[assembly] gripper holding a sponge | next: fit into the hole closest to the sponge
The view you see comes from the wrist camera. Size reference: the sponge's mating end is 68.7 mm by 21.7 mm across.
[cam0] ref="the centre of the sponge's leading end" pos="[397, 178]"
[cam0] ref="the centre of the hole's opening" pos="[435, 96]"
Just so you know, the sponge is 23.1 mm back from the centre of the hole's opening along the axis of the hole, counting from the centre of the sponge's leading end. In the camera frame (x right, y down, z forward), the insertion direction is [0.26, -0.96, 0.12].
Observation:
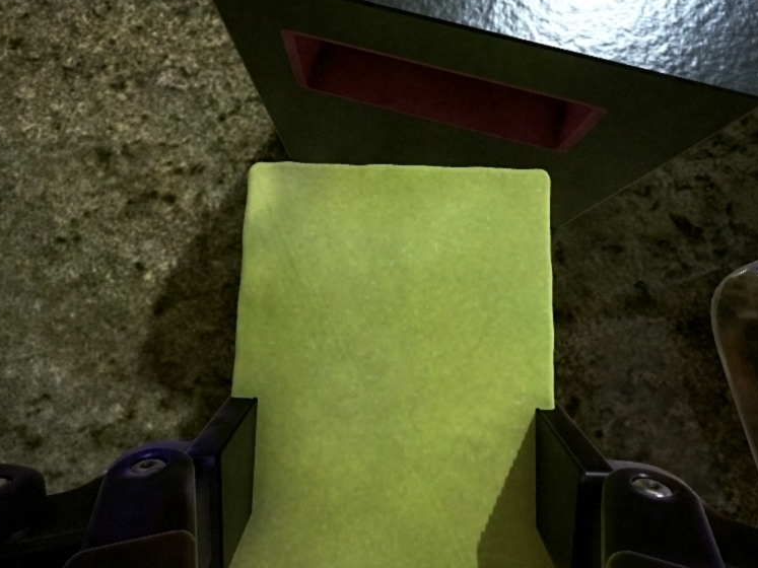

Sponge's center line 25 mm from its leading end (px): [394, 278]
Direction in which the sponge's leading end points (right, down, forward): [0.04, -0.99, 0.15]
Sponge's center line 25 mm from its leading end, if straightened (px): [370, 275]
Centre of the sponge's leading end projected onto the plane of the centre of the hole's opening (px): [420, 92]

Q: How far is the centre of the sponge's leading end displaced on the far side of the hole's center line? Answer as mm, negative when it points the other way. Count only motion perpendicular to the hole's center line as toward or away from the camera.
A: 0.1

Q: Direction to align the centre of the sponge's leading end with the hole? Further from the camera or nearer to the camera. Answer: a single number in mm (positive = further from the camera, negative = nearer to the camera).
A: -0.1

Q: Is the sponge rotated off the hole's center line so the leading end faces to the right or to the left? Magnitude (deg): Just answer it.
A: Left, 13°

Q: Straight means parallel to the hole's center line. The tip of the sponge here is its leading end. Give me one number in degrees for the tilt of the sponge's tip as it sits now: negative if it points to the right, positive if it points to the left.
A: +13°

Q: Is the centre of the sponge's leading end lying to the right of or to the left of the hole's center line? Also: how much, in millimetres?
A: Left, 3.8 mm

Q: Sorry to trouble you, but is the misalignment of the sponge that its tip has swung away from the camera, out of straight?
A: Yes

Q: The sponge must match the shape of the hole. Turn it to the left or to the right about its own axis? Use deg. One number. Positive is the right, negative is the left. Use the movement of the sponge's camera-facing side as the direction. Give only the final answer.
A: 1

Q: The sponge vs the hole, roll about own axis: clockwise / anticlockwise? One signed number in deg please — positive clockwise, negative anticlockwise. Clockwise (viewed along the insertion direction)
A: -1
